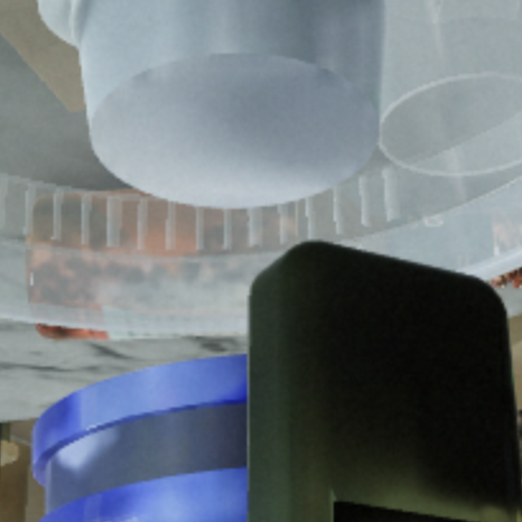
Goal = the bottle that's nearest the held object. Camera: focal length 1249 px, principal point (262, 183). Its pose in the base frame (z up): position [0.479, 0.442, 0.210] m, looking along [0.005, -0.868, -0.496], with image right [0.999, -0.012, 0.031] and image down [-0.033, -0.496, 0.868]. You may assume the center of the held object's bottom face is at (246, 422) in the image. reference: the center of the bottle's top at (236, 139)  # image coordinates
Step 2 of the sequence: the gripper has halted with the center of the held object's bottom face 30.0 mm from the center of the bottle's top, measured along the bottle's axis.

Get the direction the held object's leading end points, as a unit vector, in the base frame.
[-0.05, 0.05, -1.00]

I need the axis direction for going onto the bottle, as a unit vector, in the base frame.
[0.00, 0.00, -1.00]

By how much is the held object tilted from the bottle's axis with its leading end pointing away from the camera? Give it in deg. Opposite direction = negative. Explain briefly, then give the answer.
If it were straight, the held object would be seen about 71° from end-on
It's seen about 74° from end-on
Its rear end leans 74 - 71 = 3° farther from the camera, so its leading end points closer to the camera
Answer: -3

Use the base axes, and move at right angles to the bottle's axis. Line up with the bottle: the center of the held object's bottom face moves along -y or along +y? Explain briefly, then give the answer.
Move right ≈ -0.4 mm, along [1.00, -0.02, 0.00]
Move farther from the camera ≈ -2.7 mm, along [-0.02, -1.00, 0.00]
y: -0.4 × -0.02 + -2.7 × -1.0 = 2.7 mm
Answer: +y

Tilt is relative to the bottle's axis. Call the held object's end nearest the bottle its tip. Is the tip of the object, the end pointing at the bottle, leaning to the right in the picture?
No

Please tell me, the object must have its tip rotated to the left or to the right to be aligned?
To the right.

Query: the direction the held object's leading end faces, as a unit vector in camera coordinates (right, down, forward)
[-0.08, -0.89, 0.45]

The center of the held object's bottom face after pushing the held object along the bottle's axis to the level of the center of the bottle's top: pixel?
(239, 152)

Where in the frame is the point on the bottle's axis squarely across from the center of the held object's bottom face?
(242, 412)

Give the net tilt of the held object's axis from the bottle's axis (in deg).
4
